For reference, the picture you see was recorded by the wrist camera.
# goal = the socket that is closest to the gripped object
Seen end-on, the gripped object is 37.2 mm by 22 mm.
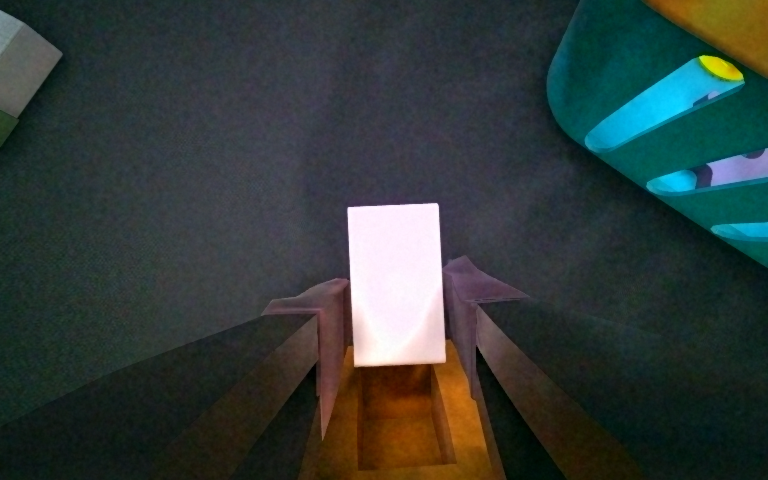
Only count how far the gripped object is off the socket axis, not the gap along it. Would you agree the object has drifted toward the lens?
No
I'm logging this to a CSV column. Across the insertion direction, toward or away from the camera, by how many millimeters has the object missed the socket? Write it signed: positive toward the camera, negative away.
-8.8
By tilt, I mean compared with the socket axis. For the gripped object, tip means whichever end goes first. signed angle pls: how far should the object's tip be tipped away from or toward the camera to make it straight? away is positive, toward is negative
+22°
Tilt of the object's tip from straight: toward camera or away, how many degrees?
Toward, 22°
